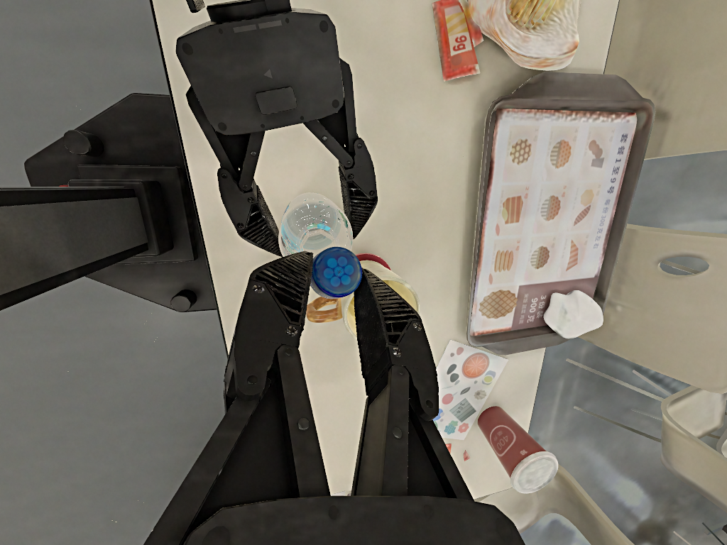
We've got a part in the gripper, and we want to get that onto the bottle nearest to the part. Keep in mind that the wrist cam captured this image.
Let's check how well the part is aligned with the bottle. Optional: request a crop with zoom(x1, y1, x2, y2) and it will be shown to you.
zoom(270, 210, 370, 310)
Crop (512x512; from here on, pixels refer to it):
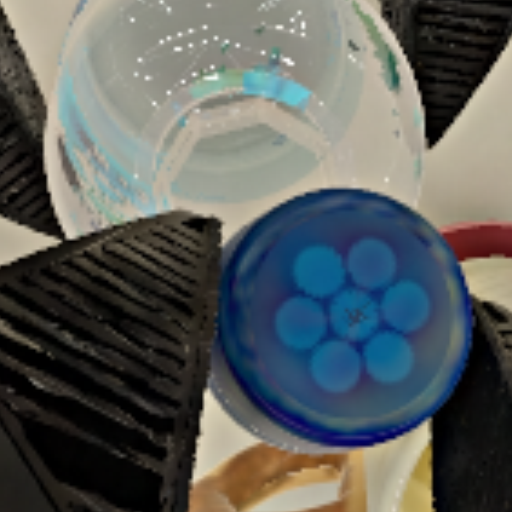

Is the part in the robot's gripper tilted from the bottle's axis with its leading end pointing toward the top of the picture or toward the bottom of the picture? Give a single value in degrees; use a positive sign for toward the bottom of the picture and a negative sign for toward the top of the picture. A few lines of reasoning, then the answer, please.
Leading end at (317, 329)
10 mm back along its center line: (338, 320)
If it were straight, that would be at (325, 355)
The difference has a component of 30.9 px toward the top of the picture
At about 8.02 px/mm, that's 30.9 / 8.02 = 3.9 mm
Its tail end leans asin(3.9 / 10) = 23° that way, so its leading end points toward the bottom of the picture
Answer: 23

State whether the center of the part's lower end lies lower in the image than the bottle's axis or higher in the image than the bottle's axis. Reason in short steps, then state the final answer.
Leading end at (317, 329), bottle at (251, 206)
Gap along the axis ≈ 19.8 mm
Pushed straight on, it lands at (303, 285)
Its miss has a component of 81.9 px toward the bottom of the picture
Scale that way ≈ 7.11 px/mm
Offset = 81.9 / 7.11 = 11.5 mm
Answer: Lower
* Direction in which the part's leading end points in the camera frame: [-0.36, 0.11, 0.93]
